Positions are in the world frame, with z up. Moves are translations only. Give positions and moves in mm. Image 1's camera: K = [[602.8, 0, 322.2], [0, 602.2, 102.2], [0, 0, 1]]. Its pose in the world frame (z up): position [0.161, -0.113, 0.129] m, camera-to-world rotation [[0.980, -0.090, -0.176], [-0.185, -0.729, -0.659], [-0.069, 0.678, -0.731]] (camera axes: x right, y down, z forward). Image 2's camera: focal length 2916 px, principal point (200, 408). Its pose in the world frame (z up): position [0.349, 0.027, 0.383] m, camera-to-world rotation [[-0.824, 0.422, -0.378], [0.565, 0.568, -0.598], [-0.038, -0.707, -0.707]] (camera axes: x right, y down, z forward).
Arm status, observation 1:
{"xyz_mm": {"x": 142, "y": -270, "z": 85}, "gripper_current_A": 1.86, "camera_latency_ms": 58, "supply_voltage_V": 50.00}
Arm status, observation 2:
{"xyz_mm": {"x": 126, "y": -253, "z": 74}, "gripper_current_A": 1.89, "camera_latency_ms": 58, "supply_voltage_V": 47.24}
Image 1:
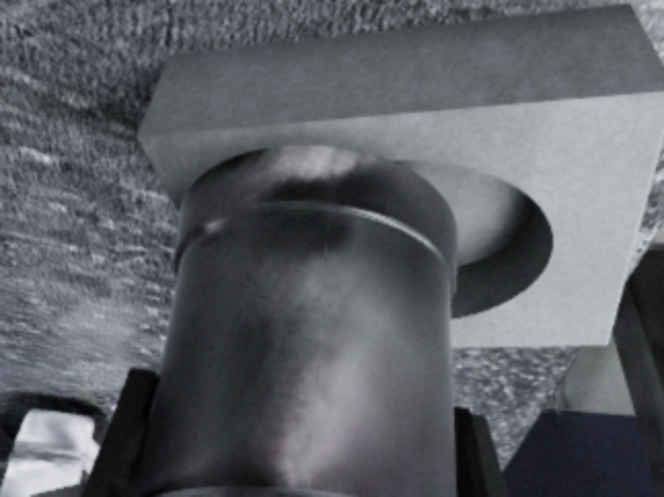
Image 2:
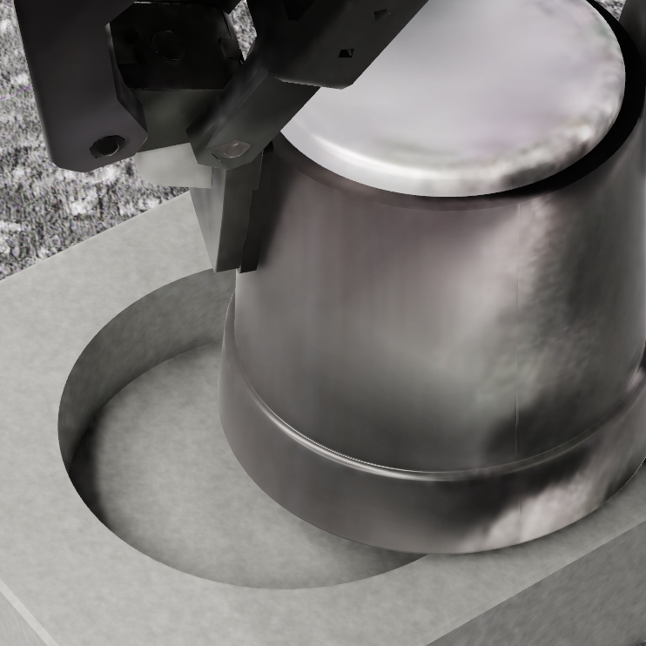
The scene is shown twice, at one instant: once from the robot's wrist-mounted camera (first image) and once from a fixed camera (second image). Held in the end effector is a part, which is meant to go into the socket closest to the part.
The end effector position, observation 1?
{"x": 142, "y": -270, "z": 85}
